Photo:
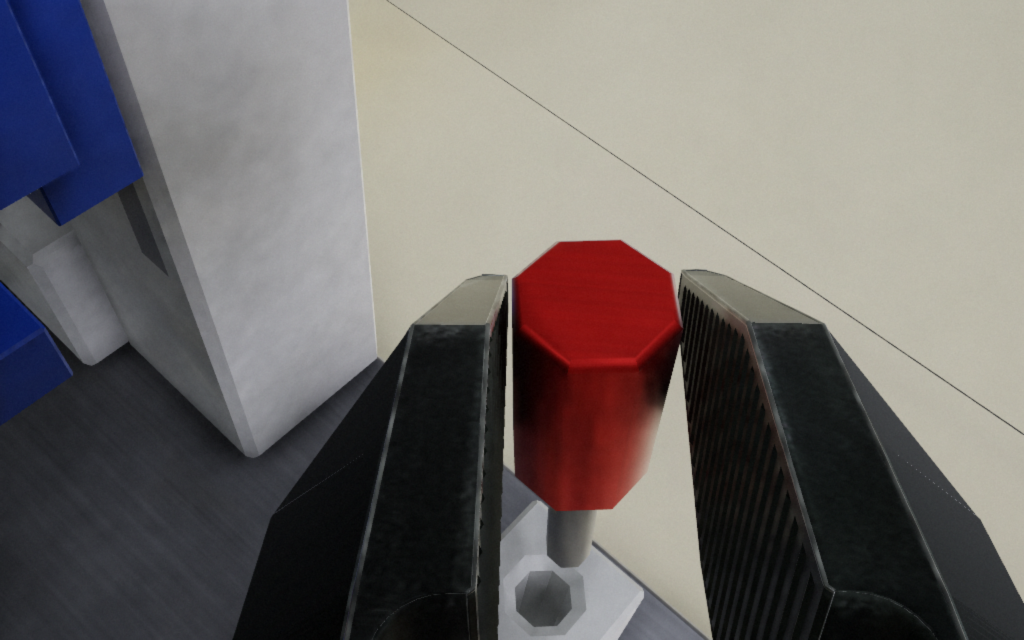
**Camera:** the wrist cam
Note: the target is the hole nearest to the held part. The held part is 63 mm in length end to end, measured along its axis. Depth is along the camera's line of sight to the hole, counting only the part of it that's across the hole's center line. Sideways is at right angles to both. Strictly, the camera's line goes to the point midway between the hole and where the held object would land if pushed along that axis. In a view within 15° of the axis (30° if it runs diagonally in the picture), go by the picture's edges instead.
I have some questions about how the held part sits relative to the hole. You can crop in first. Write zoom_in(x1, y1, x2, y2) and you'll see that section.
zoom_in(450, 420, 670, 640)
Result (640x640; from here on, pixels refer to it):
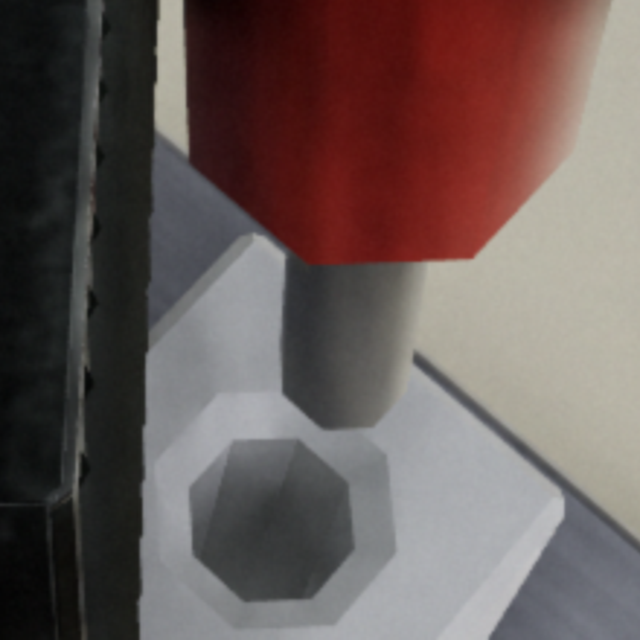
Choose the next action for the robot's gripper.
Tilt the held part's tail end 5 degrees right, pivoting on its bottom. Move the held part 1.4 mm left. Then guide it straight in.
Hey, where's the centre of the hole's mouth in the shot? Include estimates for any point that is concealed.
[274, 506]
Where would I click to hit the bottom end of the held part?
[338, 406]
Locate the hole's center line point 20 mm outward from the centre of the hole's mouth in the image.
[317, 376]
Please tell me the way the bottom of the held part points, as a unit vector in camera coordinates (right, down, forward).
[0.01, 0.59, 0.81]
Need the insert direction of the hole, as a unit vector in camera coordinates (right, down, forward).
[-0.08, 0.56, 0.82]
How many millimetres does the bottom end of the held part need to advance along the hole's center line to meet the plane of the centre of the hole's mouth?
16.1 mm
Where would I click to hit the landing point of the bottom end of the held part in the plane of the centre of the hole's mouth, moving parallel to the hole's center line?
[302, 508]
